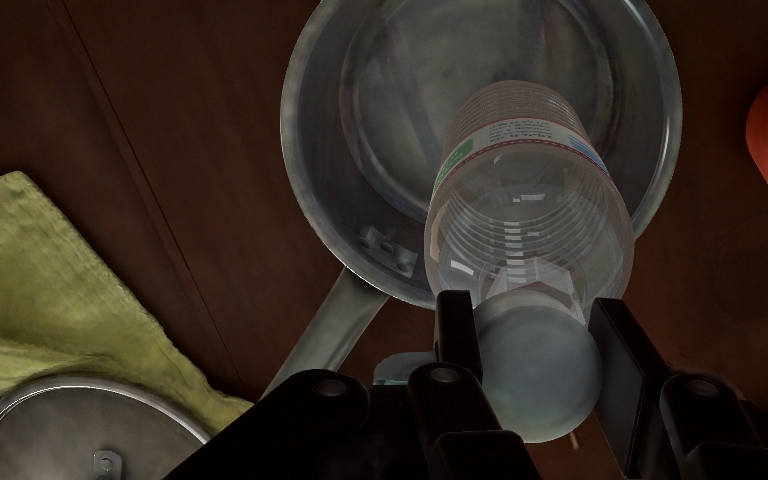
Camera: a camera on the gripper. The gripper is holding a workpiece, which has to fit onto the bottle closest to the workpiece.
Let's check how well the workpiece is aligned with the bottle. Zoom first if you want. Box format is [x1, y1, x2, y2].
[400, 190, 650, 440]
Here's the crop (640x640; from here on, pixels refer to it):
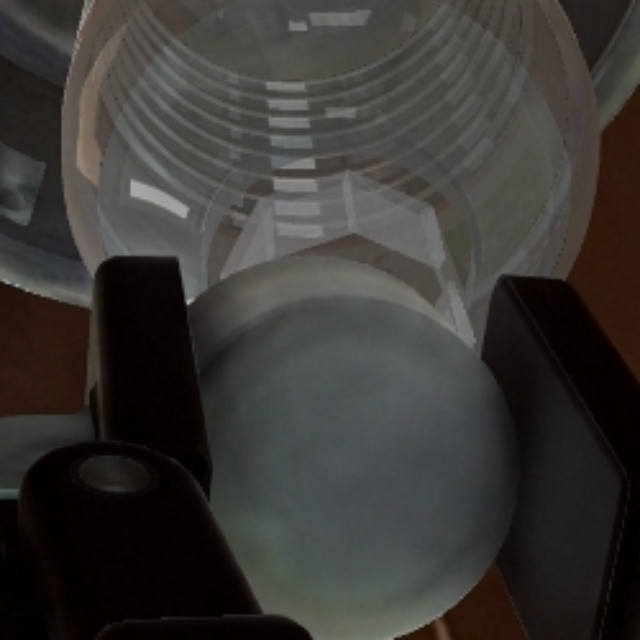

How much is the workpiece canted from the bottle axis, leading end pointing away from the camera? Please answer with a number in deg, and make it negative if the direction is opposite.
13

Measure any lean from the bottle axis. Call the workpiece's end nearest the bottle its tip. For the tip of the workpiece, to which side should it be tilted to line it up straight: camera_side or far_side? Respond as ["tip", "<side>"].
["tip", "camera_side"]

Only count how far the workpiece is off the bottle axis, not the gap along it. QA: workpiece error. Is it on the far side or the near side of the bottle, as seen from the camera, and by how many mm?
Near side, 2.6 mm

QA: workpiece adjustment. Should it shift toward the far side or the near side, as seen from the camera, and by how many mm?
Far side, 2.6 mm

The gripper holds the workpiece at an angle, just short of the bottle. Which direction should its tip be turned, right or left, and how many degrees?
Right, 9 degrees

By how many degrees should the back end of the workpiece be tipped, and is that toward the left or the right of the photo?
9°, toward the left.
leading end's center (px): (306, 421)
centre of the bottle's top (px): (346, 335)
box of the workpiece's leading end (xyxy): [136, 254, 476, 584]
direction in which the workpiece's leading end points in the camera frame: [0.01, -0.12, 0.99]
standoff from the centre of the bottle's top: 21.2 mm
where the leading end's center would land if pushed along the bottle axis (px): (298, 315)
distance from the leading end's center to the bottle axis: 5.2 mm
